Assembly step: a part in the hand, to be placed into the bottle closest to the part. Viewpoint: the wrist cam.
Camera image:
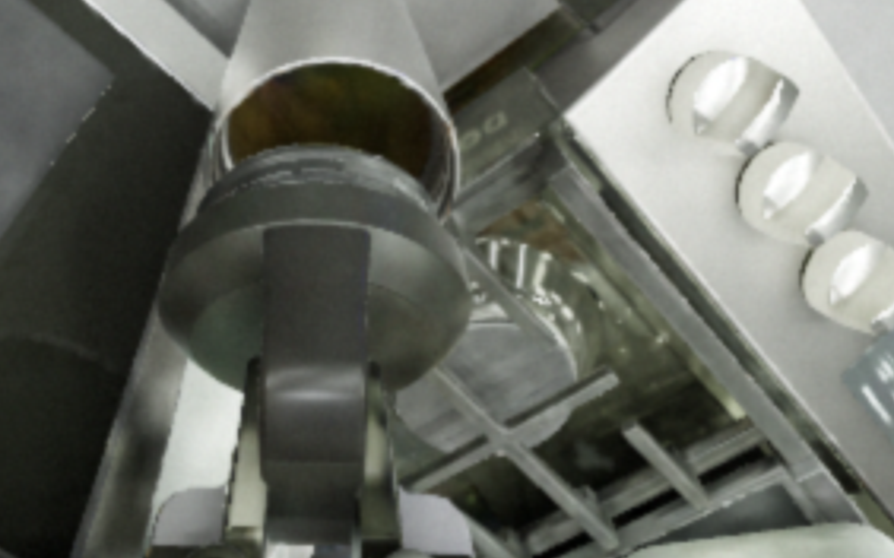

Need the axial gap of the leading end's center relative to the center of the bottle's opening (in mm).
9
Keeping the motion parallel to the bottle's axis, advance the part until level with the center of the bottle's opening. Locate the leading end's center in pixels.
(316, 199)
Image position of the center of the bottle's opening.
(331, 176)
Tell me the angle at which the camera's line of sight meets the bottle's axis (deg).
34
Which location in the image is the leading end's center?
(315, 218)
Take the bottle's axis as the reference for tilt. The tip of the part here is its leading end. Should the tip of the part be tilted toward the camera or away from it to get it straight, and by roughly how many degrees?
Away from the camera, 16°
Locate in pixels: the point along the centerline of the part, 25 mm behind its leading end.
(314, 302)
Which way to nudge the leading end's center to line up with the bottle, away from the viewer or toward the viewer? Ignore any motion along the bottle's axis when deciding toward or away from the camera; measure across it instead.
toward
